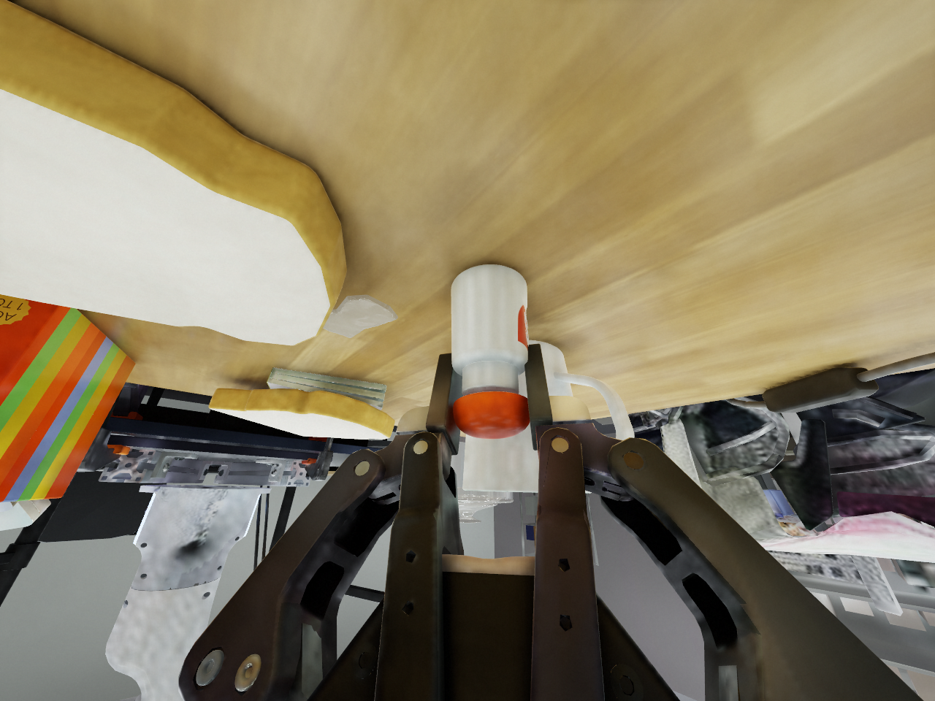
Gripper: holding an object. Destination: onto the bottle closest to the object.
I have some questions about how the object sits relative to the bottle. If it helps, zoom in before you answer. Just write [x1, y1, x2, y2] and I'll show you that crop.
[420, 340, 540, 460]
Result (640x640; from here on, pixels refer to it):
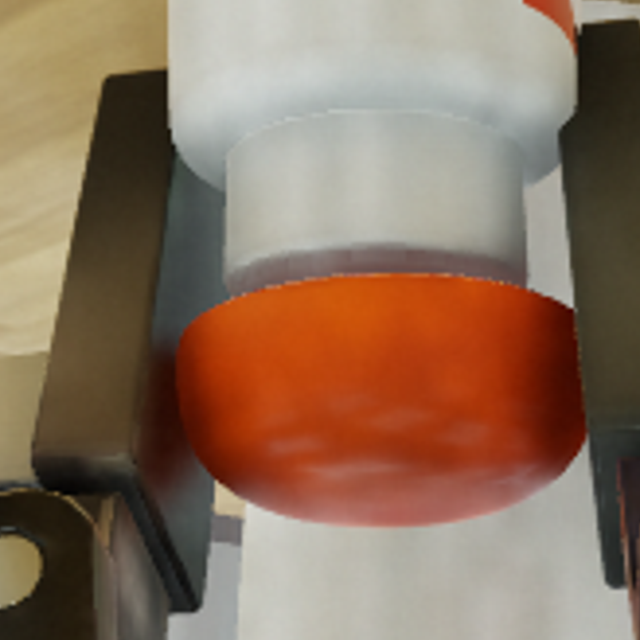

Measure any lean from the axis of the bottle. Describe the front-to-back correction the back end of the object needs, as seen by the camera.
Leaning away from the camera

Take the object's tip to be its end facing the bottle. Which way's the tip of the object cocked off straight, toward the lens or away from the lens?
Away

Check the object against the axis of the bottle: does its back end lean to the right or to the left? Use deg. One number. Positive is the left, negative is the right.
-1

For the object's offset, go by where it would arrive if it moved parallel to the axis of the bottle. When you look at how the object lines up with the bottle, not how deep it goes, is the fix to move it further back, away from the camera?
No

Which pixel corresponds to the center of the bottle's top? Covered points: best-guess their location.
(375, 293)

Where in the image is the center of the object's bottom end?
(382, 342)

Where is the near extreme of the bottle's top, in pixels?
(374, 244)

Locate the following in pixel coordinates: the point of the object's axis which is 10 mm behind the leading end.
(388, 481)

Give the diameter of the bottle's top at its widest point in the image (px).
304

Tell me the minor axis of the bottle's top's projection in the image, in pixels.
88

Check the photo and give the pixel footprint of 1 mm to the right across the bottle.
13.9

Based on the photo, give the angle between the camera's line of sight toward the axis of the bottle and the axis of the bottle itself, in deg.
73

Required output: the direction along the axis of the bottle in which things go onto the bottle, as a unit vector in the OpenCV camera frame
[0.02, -0.90, 0.43]

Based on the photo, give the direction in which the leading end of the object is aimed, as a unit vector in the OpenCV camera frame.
[0.00, -0.88, 0.48]

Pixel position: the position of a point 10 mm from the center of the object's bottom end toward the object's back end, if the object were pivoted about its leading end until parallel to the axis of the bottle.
(385, 483)

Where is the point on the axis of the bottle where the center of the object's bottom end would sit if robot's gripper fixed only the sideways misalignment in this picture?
(376, 335)

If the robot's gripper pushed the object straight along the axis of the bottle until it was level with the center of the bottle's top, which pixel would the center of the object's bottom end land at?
(381, 300)
